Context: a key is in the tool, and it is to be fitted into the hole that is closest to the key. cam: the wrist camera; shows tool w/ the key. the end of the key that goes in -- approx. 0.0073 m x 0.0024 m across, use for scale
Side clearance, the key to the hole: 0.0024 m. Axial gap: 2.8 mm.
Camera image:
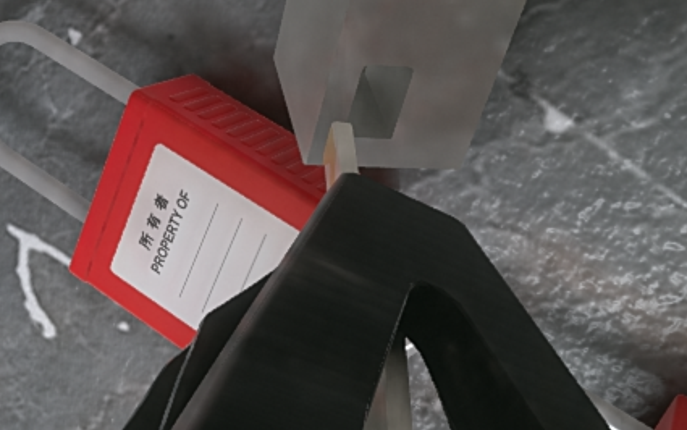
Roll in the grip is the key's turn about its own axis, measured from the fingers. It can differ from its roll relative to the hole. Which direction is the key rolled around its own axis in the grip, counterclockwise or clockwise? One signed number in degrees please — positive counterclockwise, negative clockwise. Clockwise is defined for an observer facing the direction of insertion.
19
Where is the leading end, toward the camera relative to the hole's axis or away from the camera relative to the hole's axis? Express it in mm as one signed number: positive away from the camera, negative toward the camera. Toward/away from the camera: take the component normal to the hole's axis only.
0.4
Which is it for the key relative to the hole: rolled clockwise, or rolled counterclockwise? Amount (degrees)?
counterclockwise, 1°
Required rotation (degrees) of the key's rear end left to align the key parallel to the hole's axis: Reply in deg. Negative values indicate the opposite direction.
-8
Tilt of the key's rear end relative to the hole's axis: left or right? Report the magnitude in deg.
left, 8°
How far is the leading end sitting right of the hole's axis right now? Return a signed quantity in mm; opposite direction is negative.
-6.6
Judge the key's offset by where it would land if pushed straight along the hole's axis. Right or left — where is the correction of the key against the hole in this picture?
Right
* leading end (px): (336, 135)
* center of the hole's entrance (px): (378, 102)
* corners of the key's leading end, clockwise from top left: (333, 114), (351, 116), (339, 156), (322, 154)
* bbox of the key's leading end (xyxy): [322, 114, 351, 156]
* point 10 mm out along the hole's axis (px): (398, 151)
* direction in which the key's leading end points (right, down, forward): [-0.04, -0.63, 0.78]
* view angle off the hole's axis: 41°
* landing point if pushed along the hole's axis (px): (332, 122)
